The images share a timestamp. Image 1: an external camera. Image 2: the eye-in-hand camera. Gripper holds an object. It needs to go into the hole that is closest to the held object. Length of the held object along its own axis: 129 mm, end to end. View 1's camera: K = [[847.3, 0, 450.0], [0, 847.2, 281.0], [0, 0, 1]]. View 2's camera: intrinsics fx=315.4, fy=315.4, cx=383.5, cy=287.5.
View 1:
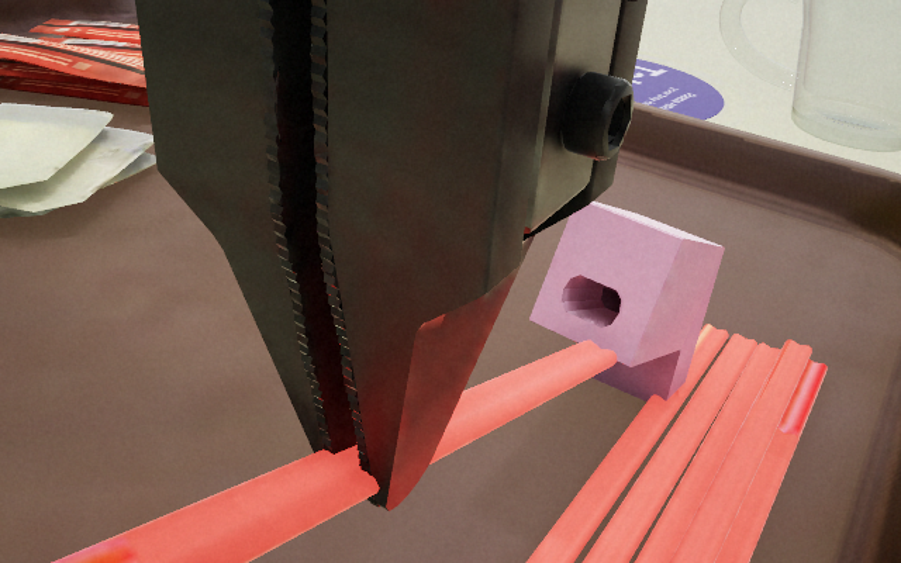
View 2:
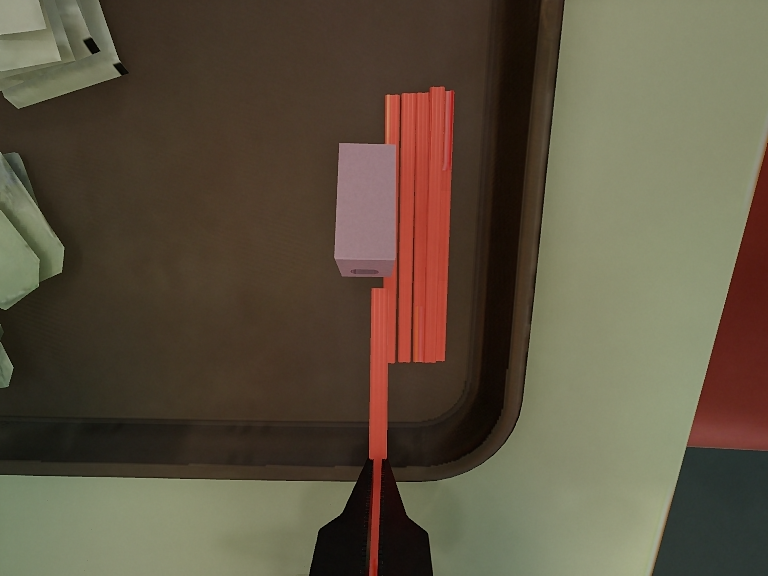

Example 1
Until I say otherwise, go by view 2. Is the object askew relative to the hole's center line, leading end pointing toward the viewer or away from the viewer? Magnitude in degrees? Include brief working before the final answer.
If it were straight, the object would be seen about 78° from end-on
It's seen about 83° from end-on
Its tail end leans 83 - 78 = 5° away from the viewer, so its leading end points toward the viewer
=> Toward, 5°
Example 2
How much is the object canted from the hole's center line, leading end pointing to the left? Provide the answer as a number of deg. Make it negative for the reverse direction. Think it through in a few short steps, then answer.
Leading end at x=380, y=288
50 mm back along its center line: x=378, y=421
If it were straight, that would be at x=378, y=423
The difference has a component of 0.2 px to the right
At about 2.72 px/mm, that's 0.2 / 2.72 = 0.1 mm
Its tail end leans asin(0.1 / 50) = 0° that way
=> 0
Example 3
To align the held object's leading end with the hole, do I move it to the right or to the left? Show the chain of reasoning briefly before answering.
Leading end at x=380, y=288, hole at x=364, y=271
Gap along the axis ≈ 5.0 mm
Pushed straight in, it lands at x=380, y=276
Its miss has a component of 15.6 px to the right
Scale that way ≈ 2.58 px/mm
Offset = 15.6 / 2.58 = 6.0 mm
=> Left
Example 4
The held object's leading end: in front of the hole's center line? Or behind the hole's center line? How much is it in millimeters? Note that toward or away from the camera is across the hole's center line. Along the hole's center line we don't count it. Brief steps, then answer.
View 2: leading end at x=380, y=288, hole at x=364, y=271
View 1: leading end at x=598, y=352, hole at x=590, y=301
Let g be the gap along the axis, d the offset away from view 2's camera, and s the offset to the right in view 2
s ≈ 6.0 mm
In view 2 it looks 6.5 mm out along the axis: 0.97 g + 0.26 d - 0.01 s = 6.5
In view 1 it looks 8.7 mm across the axis (down is positive): 0.88 d + 0.47 s = 8.7
Solving: g = 5.0 mm, d = 6.7 mm
=> Behind, 6.7 mm
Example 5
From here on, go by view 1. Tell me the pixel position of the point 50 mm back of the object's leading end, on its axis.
x=459, y=419
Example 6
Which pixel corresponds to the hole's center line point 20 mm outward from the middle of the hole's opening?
x=551, y=304
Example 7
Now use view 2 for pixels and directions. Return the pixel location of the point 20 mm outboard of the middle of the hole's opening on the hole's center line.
x=363, y=325
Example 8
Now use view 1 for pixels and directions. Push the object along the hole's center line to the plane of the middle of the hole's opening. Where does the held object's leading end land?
x=607, y=350
